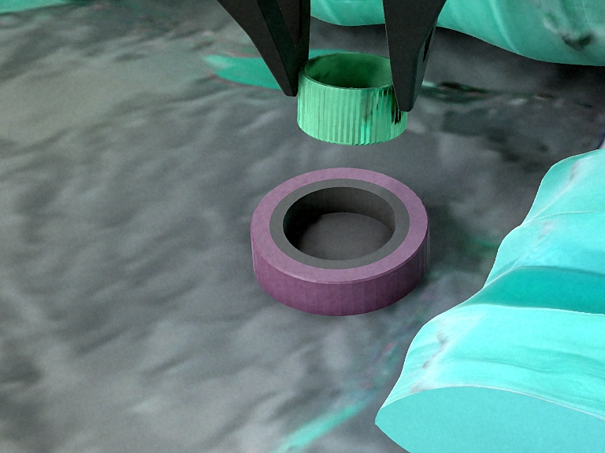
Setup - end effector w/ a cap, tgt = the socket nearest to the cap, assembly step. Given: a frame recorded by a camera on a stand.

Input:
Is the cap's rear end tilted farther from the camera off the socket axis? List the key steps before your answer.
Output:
If it were straight, the cap would be seen about 52° from end-on
It's seen about 68° from end-on
Its rear end leans 68 - 52 = 16° farther from the camera, so its lower end points closer to the camera
Answer: yes

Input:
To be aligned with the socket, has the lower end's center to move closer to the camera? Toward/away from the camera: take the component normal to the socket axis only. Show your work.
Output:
Lower end at x=352, y=125, socket at x=339, y=222
Gap along the axis ≈ 37.5 mm
Pushed straight in, it lands at x=355, y=224
Its miss has a component of 2.6 px closer to the camera
Scale that way ≈ 2.16 px/mm
Offset = 2.6 / 2.16 = 1.2 mm
Answer: no

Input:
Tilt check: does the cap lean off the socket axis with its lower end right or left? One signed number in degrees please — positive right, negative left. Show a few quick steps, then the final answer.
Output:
Lower end at x=352, y=125
10 mm back along its center line: x=353, y=93
If it were straight, that would be at x=350, y=97
The difference has a component of 2.5 px right
At about 3.5 px/mm, that's 2.5 / 3.5 = 0.7 mm
Its rear end leans asin(0.7 / 10) = 4° that way, so its lower end points left
Answer: -4

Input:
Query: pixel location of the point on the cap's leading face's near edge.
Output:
x=354, y=146

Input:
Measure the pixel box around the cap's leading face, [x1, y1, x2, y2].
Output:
[297, 105, 406, 146]

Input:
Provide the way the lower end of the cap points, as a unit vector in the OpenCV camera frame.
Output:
[-0.02, 0.91, 0.42]

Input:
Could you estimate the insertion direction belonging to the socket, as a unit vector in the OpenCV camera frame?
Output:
[0.05, 0.76, 0.65]

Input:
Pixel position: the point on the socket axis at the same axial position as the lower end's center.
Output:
x=335, y=123

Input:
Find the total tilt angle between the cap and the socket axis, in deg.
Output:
16°
